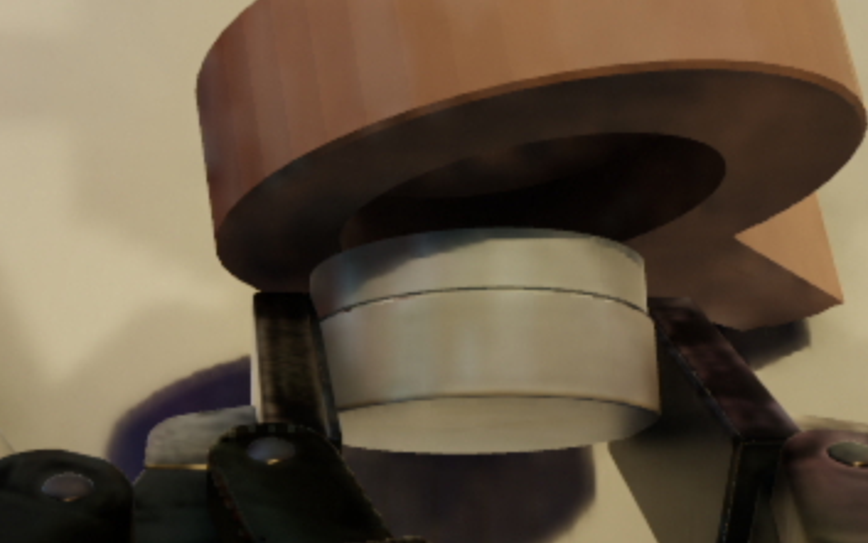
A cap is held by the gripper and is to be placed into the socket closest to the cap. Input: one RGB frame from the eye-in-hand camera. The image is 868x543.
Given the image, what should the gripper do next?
Tilt the cap's back end 8° to the right, pivoting on its leading end. Shift the cap 7.4 mm to the right and 3.6 mm toward the viewer. Then push it straight in.
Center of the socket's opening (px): [527, 212]
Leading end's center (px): [472, 277]
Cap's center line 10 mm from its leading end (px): [476, 361]
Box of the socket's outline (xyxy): [341, 132, 724, 275]
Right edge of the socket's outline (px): [725, 173]
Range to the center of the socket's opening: 16.7 cm
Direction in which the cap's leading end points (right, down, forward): [0.01, -0.97, 0.25]
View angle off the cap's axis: 74°
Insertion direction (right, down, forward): [-0.11, -0.95, 0.29]
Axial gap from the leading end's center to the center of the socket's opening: 5.3 mm
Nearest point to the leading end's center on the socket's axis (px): [536, 256]
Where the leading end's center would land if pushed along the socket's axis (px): [465, 234]
